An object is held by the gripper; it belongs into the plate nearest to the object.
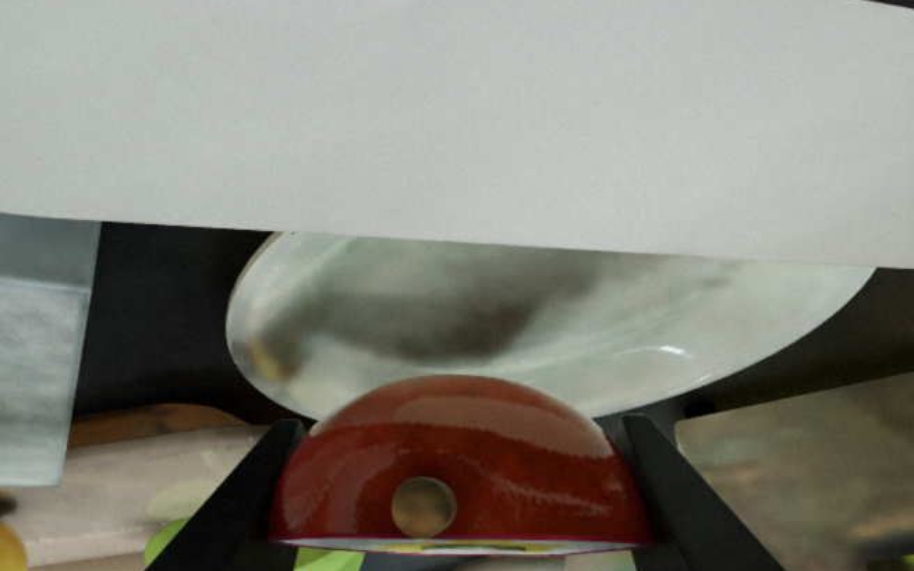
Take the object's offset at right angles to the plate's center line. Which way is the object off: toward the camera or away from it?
Away from the camera, 3.1 mm.
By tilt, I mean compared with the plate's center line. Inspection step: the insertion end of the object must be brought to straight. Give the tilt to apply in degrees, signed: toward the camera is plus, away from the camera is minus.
-4.9°
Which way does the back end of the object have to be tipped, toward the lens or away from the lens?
Toward the lens
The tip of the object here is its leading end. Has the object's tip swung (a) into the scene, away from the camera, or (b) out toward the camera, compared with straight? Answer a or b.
b
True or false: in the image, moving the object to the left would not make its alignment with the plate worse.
False
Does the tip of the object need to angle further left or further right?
Further left
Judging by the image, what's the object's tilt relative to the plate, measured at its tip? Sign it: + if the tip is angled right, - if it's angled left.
7.6°
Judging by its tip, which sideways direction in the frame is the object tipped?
Right
